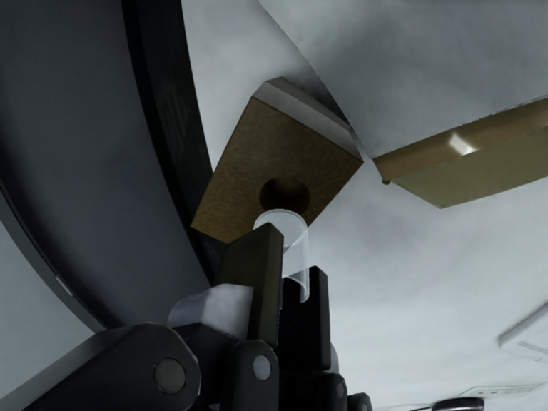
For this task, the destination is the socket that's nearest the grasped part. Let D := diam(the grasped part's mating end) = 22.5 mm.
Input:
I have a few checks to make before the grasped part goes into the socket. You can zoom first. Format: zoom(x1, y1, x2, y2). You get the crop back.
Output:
zoom(210, 150, 340, 280)
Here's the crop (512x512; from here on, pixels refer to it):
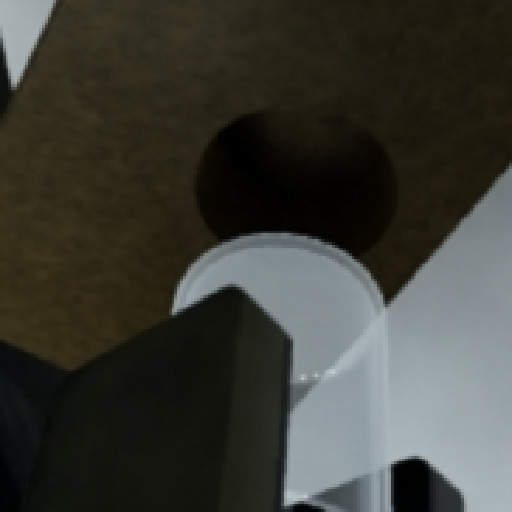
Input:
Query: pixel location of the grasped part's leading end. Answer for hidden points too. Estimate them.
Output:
[280, 311]
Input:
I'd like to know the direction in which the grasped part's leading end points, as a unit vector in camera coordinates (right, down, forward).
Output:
[0.09, -0.61, 0.78]
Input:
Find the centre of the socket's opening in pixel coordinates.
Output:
[296, 193]
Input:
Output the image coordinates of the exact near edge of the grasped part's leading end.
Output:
[288, 229]
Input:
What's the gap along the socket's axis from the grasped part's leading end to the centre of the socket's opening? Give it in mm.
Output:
24.2 mm
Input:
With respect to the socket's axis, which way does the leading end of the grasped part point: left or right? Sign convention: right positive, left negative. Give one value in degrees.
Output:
0
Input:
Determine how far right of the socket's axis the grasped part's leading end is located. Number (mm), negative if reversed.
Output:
-0.5
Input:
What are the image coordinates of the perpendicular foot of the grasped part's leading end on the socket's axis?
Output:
[283, 326]
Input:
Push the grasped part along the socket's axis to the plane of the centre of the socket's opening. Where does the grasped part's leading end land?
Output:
[293, 179]
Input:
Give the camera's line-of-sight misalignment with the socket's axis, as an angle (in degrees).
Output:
36 degrees
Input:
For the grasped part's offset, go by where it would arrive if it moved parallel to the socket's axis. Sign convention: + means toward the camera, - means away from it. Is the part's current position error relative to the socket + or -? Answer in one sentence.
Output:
The error is +.
